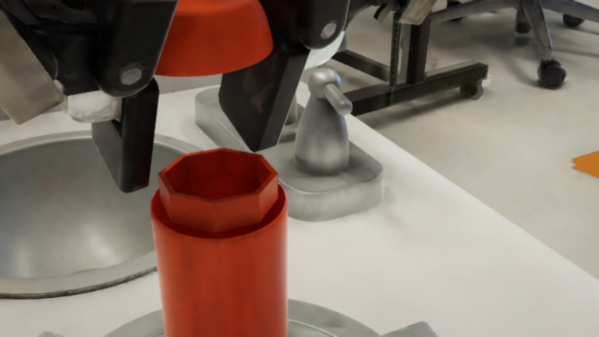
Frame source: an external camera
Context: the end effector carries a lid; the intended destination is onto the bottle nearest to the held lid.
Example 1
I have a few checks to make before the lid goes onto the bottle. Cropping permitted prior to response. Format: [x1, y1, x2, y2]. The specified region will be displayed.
[60, 0, 350, 290]
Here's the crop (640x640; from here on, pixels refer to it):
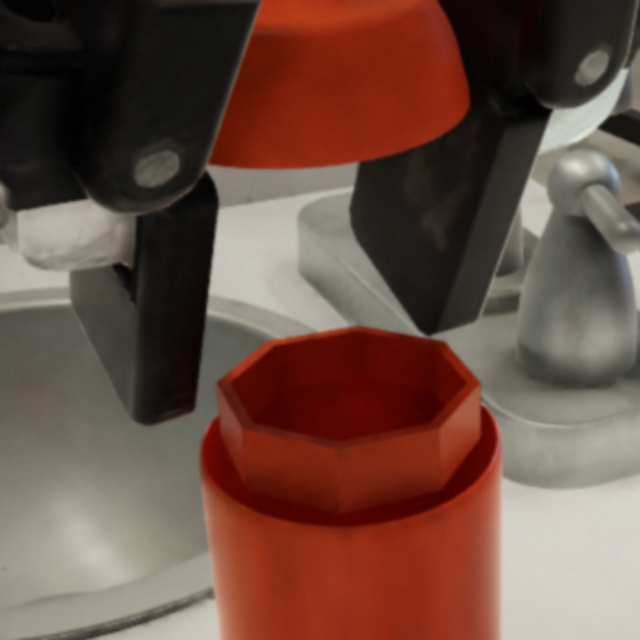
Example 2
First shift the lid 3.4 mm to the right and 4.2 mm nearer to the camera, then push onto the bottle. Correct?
Yes. It's already straight, so go ahead.
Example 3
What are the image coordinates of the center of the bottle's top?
[347, 382]
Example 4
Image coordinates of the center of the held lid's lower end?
[302, 110]
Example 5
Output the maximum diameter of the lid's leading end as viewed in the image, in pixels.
339 px
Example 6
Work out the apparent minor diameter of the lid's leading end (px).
108 px
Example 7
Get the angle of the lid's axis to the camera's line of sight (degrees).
71°
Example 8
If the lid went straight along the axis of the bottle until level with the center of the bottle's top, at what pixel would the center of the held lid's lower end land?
[316, 367]
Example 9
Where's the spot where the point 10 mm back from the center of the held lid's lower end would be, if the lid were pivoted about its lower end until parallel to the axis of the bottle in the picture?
[297, 16]
